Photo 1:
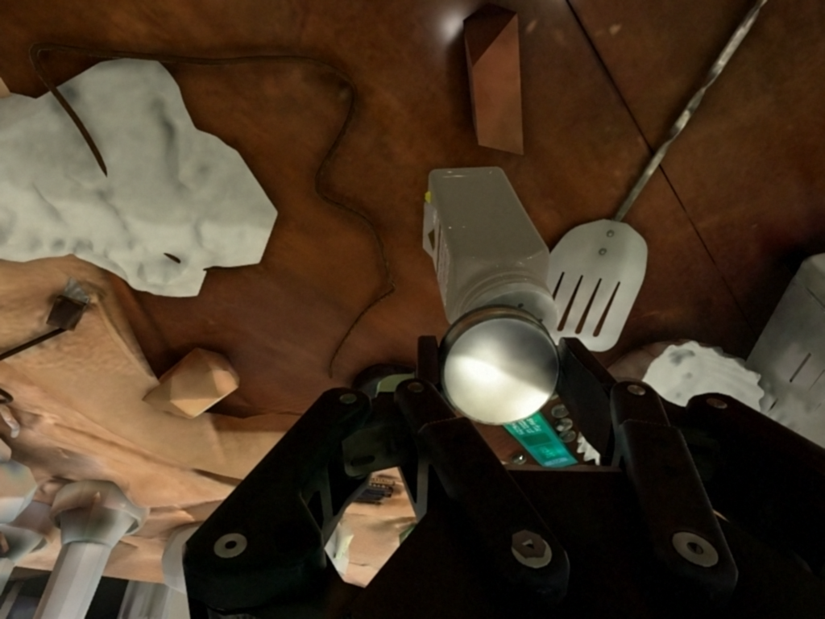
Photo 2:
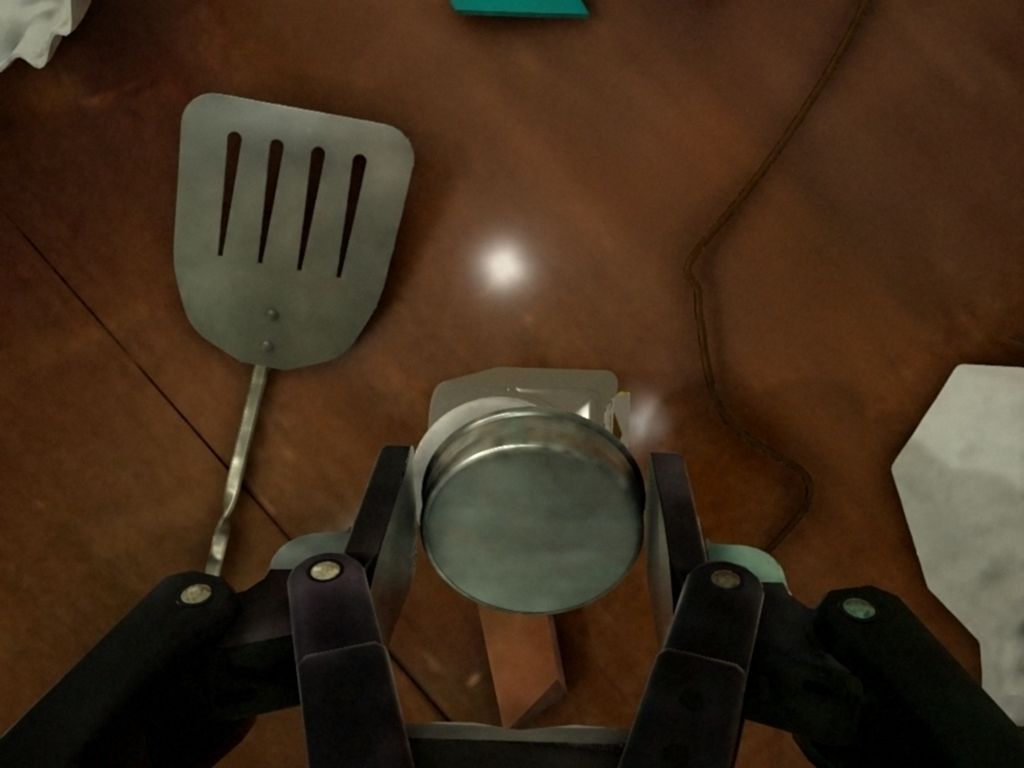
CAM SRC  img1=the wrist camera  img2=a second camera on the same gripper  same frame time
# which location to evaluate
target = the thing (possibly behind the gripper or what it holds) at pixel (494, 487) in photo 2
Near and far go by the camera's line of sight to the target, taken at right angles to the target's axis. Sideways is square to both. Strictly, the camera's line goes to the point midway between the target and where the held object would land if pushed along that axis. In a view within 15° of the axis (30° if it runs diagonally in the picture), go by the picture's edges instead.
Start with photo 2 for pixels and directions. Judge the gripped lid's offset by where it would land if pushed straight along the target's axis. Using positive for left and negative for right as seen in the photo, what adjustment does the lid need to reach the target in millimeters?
+10.7 mm
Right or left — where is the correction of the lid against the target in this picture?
Left
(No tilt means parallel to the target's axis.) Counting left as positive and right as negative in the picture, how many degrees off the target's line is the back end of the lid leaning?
-6°
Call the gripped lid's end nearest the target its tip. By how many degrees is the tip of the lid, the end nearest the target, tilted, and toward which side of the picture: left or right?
6° to the left
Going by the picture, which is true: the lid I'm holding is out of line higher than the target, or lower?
higher
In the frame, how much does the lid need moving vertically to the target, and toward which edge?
0.8 mm, toward the bottom edge
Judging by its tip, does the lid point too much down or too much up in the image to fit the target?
up
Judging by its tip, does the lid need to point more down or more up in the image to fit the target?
down
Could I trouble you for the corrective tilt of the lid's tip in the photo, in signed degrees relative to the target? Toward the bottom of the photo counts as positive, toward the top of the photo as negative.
+27°
